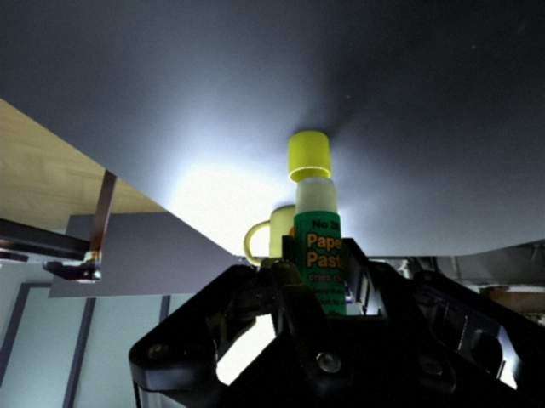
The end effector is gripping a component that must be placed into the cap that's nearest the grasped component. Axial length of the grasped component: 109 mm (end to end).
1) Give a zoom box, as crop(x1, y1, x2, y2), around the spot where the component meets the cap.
crop(220, 120, 470, 370)
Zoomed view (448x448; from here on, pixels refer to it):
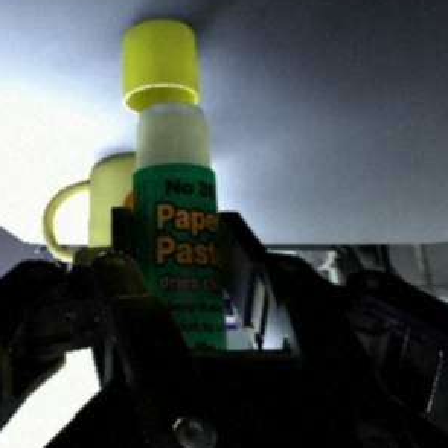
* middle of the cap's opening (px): (160, 101)
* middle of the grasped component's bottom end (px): (171, 115)
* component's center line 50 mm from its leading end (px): (175, 246)
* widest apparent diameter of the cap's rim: 70 px
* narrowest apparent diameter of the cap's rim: 29 px
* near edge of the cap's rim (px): (159, 86)
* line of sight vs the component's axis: 64.6°
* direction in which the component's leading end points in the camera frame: [0.03, -0.93, 0.36]
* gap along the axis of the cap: 9 mm
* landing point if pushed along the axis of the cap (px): (170, 94)
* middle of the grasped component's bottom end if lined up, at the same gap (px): (161, 122)
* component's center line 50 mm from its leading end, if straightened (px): (177, 247)
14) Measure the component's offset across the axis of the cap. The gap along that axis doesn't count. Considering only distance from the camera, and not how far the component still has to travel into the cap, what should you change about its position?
Move it farther from the camera
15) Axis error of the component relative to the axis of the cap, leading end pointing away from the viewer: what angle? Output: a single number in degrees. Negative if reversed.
2.3
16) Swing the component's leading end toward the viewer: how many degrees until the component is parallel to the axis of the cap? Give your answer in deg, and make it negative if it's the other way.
2.3
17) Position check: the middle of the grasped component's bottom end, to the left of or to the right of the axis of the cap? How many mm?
right, 4 mm
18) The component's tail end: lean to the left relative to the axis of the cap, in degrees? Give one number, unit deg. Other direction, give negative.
0.7
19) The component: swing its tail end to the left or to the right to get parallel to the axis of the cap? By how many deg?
right, 0.7°
